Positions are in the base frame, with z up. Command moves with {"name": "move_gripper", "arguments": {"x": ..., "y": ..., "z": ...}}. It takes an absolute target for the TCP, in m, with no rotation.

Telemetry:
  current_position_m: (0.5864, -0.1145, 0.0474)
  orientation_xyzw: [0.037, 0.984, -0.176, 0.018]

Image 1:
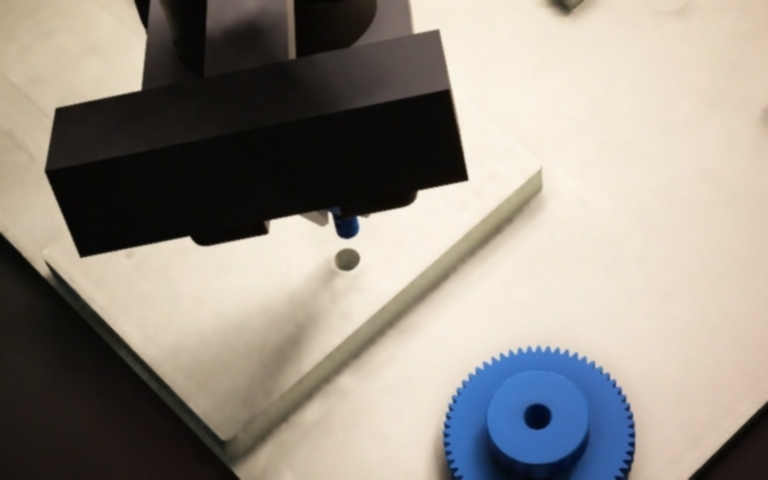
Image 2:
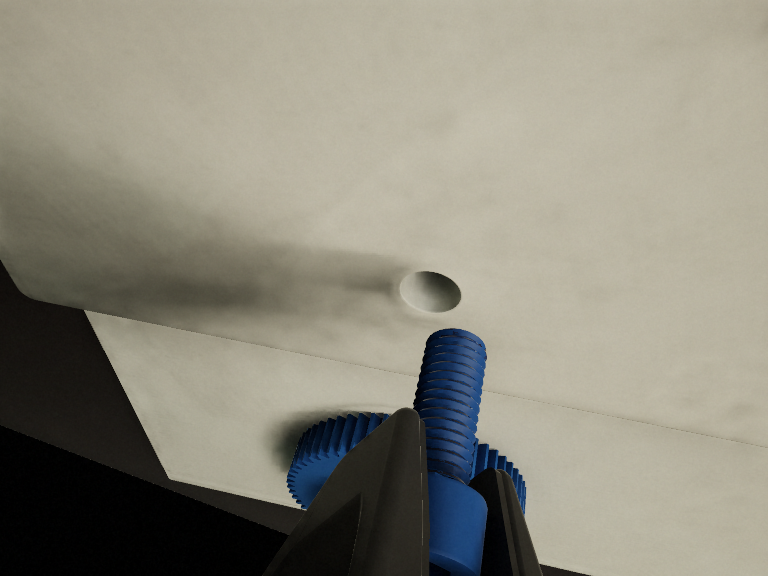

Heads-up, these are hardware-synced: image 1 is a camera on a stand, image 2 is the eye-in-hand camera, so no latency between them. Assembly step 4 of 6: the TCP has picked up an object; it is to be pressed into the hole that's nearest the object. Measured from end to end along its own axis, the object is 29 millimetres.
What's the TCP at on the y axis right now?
-0.1145 m
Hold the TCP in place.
{"name": "move_gripper", "arguments": {"x": 0.5864, "y": -0.1145, "z": 0.0474}}
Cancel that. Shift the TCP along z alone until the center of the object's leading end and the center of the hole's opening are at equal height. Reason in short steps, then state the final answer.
Now at (0.5864, -0.1145, 0.0474)
Move by (0.0000, 0.0000, -0.0108)
x: 0.5864 + 0.0000 = 0.5864
y: -0.1145 + 0.0000 = -0.1145
z: 0.0474 - 0.0108 = 0.0366
Answer: {"name": "move_gripper", "arguments": {"x": 0.5864, "y": -0.1145, "z": 0.0366}}
